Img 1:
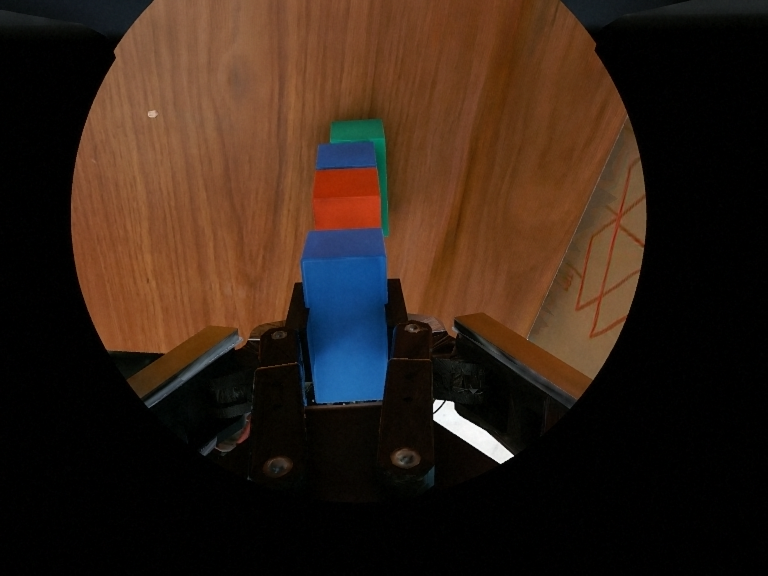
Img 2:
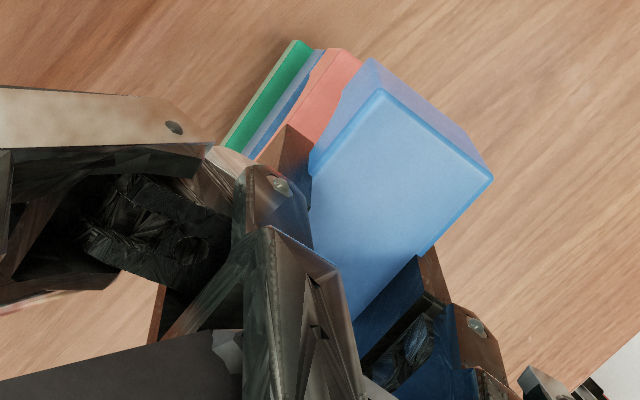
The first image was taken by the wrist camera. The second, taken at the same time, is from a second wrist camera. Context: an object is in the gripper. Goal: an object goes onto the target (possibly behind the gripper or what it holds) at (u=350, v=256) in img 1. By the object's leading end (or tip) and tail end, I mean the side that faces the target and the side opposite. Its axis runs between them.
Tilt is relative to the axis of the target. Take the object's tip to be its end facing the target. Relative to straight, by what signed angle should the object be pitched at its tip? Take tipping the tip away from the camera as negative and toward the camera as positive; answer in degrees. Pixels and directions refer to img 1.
+12°

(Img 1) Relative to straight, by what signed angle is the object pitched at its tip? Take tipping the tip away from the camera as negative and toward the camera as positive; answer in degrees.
-12°

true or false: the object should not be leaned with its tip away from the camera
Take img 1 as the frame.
true

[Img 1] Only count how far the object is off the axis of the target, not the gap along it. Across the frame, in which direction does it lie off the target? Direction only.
left
